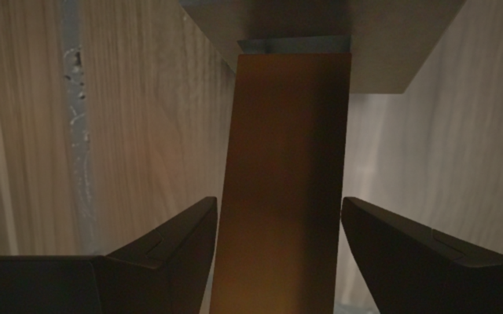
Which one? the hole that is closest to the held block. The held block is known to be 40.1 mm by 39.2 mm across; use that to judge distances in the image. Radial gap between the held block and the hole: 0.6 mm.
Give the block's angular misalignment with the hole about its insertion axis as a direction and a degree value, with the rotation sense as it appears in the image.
clockwise 2 deg
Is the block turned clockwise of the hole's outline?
Yes.
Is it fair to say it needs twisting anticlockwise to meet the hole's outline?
Yes
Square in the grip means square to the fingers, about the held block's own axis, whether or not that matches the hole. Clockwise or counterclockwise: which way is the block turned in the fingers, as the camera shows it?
counterclockwise
